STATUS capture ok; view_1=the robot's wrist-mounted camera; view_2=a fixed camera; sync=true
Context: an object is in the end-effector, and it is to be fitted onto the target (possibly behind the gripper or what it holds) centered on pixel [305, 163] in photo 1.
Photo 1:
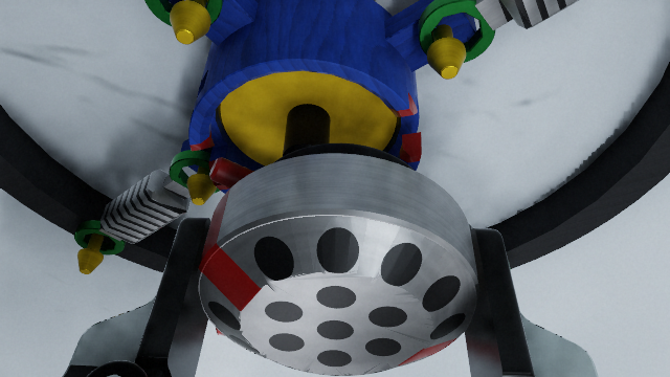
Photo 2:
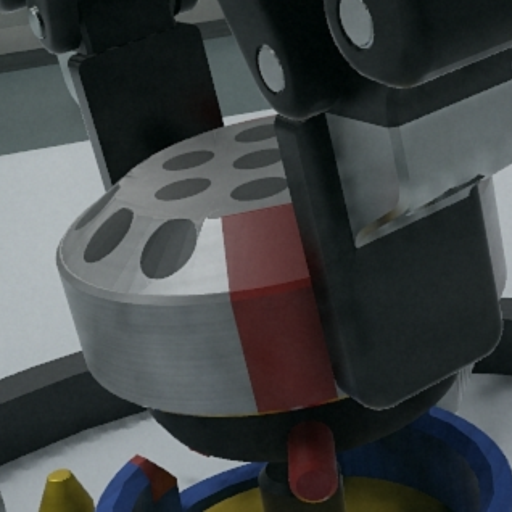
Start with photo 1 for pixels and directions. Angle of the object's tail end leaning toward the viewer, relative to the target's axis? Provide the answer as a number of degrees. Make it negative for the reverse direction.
6

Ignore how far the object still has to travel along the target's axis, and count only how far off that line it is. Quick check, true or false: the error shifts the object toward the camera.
False

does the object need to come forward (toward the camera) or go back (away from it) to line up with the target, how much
forward, 8.6 mm

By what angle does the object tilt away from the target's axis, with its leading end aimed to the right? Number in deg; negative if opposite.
1

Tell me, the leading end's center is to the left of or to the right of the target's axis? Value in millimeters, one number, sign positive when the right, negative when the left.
10.1

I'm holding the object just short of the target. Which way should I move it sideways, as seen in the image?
Left.
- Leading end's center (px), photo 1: (341, 210)
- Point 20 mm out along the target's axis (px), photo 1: (299, 226)
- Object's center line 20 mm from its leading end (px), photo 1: (338, 273)
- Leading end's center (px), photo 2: (308, 372)
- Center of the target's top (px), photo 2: (298, 466)
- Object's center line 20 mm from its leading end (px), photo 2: (281, 254)
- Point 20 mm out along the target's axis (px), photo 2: (280, 338)
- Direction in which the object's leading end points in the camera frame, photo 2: [0.21, 0.92, 0.33]
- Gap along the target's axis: 8.3 mm
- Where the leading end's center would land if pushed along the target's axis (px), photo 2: (315, 421)
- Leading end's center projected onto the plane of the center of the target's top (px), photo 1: (342, 186)

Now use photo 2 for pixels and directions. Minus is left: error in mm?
3.4 mm
